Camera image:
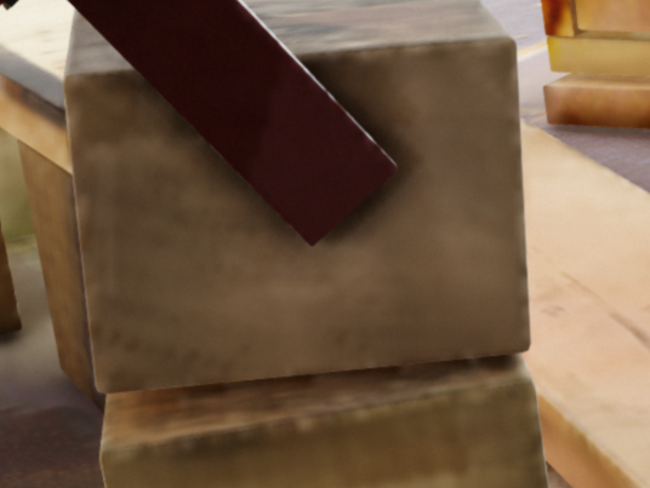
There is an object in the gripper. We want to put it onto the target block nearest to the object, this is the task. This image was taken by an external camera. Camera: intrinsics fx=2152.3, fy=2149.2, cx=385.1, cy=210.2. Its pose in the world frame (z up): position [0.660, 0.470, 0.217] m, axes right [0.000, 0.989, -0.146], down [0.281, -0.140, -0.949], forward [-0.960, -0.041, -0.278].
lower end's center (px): (301, 310)
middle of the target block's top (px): (306, 344)
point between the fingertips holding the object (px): (331, 144)
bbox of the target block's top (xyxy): [97, 253, 535, 453]
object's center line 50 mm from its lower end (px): (283, 83)
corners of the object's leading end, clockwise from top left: (103, 273), (470, 238), (532, 354), (96, 397)
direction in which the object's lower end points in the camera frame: [0.06, 0.96, 0.28]
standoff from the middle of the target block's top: 5.4 mm
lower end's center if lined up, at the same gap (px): (302, 320)
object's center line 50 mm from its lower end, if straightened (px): (263, 85)
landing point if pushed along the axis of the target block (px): (305, 334)

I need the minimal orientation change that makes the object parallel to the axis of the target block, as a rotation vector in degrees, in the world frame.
[5, 0, 0]

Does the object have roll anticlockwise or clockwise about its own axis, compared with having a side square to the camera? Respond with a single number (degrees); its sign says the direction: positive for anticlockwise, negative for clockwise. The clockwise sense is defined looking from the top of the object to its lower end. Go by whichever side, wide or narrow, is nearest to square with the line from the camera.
+2.8

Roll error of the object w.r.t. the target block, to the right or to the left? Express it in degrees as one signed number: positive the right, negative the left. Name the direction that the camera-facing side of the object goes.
+1.4

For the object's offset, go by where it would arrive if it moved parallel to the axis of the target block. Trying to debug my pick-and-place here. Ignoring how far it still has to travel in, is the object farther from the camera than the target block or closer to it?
Farther

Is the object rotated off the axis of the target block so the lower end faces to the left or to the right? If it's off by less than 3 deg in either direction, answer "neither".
left

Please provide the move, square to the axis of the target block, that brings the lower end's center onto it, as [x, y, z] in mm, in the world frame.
[6.5, 0.5, 0.0]

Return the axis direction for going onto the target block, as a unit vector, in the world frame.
[0.00, 0.00, -1.00]

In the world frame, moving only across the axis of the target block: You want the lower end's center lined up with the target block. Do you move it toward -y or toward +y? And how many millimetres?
+y, 0.5 mm
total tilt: 4.7 deg
